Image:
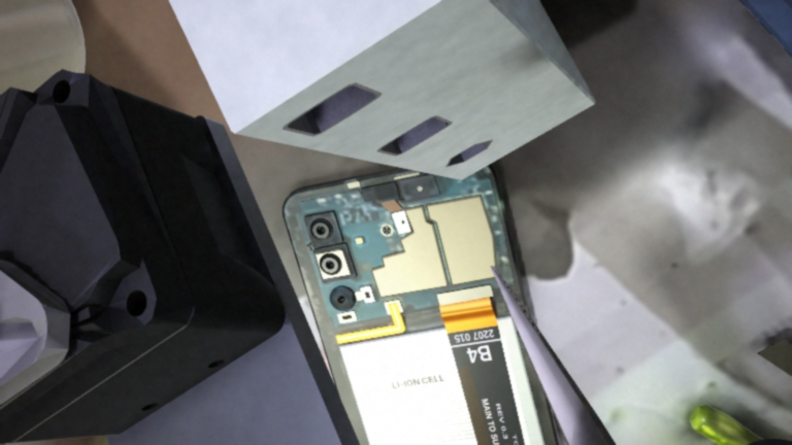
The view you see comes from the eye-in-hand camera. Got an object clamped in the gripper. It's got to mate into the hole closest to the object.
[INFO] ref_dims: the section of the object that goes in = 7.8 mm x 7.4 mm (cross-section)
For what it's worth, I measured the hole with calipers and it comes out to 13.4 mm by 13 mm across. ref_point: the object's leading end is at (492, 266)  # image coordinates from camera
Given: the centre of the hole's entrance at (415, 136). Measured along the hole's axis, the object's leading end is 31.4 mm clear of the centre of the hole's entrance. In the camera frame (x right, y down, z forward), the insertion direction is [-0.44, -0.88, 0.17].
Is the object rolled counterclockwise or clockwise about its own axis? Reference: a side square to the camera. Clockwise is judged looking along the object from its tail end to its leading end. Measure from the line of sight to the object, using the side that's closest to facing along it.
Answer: Counterclockwise

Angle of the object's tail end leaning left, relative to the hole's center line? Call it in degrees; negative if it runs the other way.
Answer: -1

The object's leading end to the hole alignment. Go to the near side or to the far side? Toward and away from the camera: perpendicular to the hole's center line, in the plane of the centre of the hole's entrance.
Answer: Near side

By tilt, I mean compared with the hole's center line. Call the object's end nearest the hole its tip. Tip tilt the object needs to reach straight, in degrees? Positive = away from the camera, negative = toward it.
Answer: -2°

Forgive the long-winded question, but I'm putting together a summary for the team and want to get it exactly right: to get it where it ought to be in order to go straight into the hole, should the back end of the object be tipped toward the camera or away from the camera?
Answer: Away

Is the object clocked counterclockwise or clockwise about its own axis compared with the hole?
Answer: Clockwise

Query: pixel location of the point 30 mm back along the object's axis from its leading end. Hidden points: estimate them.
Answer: (562, 392)

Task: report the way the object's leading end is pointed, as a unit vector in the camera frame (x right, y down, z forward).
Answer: [-0.46, -0.86, 0.21]

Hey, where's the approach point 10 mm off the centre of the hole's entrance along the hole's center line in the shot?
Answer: (436, 177)

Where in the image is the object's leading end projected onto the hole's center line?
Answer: (483, 267)

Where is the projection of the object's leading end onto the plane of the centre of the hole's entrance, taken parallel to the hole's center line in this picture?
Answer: (426, 139)

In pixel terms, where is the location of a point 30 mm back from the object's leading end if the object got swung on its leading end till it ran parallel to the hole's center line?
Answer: (558, 393)
